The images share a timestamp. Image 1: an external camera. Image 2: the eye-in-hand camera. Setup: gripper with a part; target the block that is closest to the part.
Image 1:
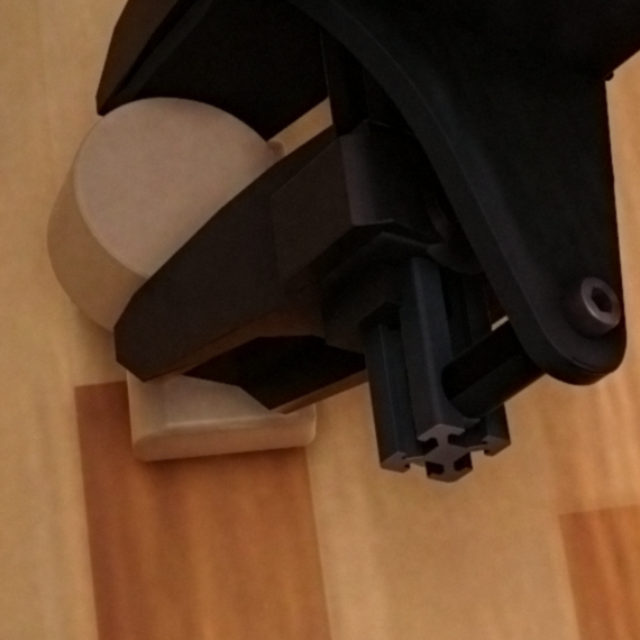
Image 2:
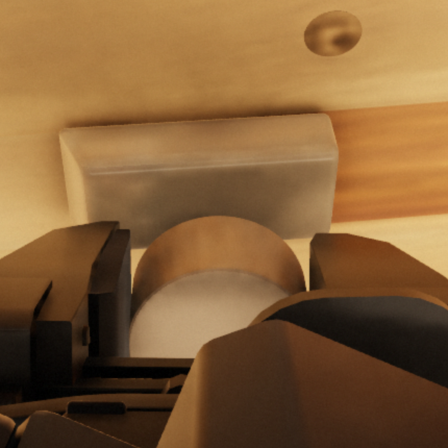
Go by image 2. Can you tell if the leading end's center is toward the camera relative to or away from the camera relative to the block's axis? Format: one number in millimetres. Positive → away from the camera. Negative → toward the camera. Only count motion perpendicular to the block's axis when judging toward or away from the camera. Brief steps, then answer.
Image 2: leading end at (218, 288), block at (211, 208)
Image 1: leading end at (155, 251), block at (216, 280)
Let g be the gap along the axis, d the offset away from image 2's camera, and s the offset to the right in image 2
s ≈ -0.4 mm
In image 2 it looks 12.5 mm out along the axis: 0.75 g + 0.66 d = 12.5
In image 1 it looks -7.3 mm across the axis (right is positive): -0.99 d + 0.13 s = -7.3
Solving: g = 10.2 mm, d = 7.3 mm
Final answer: 7.3

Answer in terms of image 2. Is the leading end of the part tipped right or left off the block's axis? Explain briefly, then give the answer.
Leading end at (218, 288)
10 mm back along its center line: (220, 328)
If it were straight, that would be at (225, 343)
The difference has a component of 3.5 px left
At about 6.73 px/mm, that's 3.5 / 6.73 = 0.5 mm
Its rear end leans asin(0.5 / 10) = 3° that way, so its leading end points right
Final answer: right

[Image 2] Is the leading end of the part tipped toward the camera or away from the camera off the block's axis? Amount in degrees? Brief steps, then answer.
If it were straight, the part would be seen about 53° from end-on
It's seen about 35° from end-on
Its rear end leans 53 - 35 = 18° toward the camera, so its leading end points away from the camera
Final answer: away, 18 degrees
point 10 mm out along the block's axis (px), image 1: (214, 246)
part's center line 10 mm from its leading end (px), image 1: (177, 209)
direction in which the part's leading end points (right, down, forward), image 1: [-0.40, 0.50, 0.77]
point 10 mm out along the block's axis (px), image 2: (217, 257)
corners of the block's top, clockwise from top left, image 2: (80, 171), (341, 154), (331, 241), (90, 258)
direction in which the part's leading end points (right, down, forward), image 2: [0.02, -0.38, 0.92]
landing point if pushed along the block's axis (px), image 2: (212, 237)
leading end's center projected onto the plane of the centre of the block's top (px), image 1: (158, 286)

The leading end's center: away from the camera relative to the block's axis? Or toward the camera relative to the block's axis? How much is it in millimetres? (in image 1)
toward, 0.4 mm
